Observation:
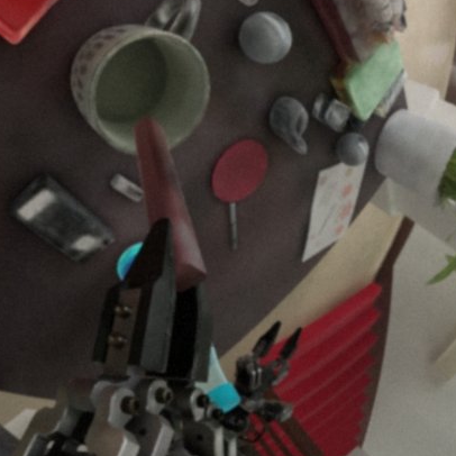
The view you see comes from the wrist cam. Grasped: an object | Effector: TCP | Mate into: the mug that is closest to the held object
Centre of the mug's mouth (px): (153, 96)
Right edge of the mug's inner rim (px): (206, 90)
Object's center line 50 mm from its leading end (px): (159, 177)
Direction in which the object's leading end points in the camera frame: [-0.16, -0.61, 0.77]
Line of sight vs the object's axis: 29.7 degrees
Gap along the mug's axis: 34 mm
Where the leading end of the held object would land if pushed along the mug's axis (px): (131, 114)
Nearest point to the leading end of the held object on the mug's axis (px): (173, 108)

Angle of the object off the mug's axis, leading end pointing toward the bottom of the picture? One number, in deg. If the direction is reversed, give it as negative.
-8.4

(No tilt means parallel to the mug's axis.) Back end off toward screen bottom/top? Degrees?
Toward screen bottom, 8.4°

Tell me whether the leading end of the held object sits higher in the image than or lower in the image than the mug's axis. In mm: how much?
Lower, 12 mm

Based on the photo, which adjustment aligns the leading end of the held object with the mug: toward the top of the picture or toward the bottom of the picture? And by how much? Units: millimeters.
Up, 12 mm

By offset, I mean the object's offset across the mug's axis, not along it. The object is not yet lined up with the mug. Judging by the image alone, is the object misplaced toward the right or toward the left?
Toward the left

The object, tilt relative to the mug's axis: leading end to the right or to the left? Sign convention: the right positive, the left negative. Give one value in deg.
+14.4

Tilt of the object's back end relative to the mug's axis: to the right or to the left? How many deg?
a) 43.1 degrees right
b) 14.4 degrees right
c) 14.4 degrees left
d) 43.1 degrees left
c
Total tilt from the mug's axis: 16.8 degrees
